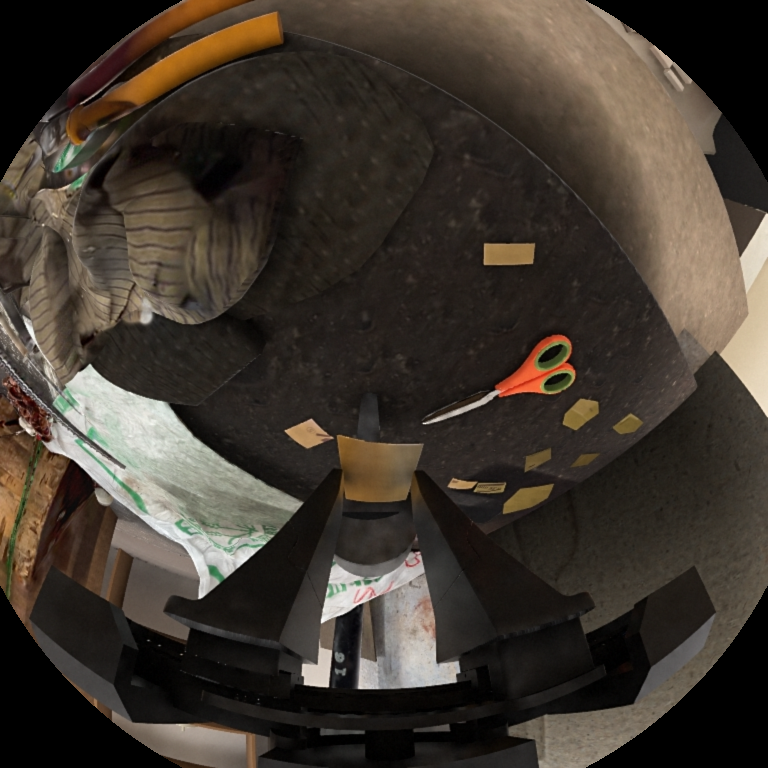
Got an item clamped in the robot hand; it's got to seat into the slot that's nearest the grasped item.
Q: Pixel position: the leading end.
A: (376, 501)
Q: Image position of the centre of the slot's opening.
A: (367, 515)
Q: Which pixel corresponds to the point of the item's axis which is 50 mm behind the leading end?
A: (374, 437)
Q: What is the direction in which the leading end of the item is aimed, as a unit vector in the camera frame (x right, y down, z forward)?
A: [-0.01, 0.73, 0.69]
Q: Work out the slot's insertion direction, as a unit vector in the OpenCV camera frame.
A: [-0.01, 0.72, 0.69]
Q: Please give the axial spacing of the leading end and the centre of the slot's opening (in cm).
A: 0.92 cm
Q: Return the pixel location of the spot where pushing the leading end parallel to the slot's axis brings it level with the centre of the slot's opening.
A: (376, 508)
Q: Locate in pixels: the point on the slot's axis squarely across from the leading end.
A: (366, 508)
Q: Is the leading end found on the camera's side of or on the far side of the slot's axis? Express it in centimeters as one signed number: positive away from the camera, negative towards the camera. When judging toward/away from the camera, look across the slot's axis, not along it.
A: 0.36
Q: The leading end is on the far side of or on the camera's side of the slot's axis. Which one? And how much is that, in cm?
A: far side, 0.36 cm
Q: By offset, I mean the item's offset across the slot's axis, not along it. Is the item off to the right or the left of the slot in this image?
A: The right
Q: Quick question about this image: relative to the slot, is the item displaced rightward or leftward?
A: It's displaced rightward.
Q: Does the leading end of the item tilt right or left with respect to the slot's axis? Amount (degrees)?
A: 0°
